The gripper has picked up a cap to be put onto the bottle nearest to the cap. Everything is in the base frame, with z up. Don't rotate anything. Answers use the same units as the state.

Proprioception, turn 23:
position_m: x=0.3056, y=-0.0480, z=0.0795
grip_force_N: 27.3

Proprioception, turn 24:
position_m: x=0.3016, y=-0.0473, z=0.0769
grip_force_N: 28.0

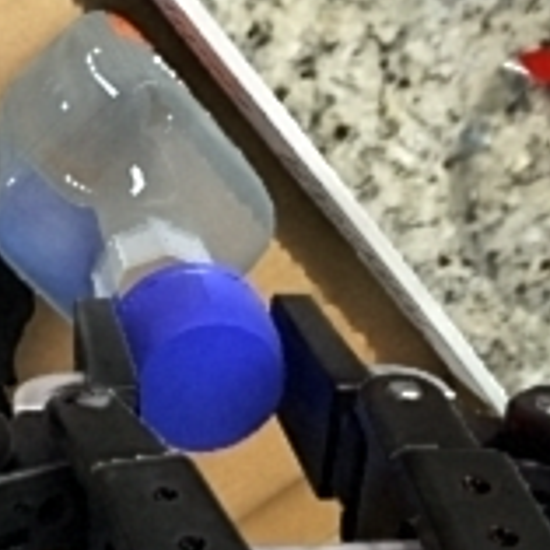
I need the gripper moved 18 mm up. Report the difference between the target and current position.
x=0.0000, y=0.0000, z=0.0180

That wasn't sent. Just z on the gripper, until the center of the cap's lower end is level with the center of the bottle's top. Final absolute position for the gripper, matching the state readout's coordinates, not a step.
x=0.3016, y=-0.0473, z=0.0663

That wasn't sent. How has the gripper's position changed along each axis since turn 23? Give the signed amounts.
x=-0.0040, y=0.0007, z=-0.0026
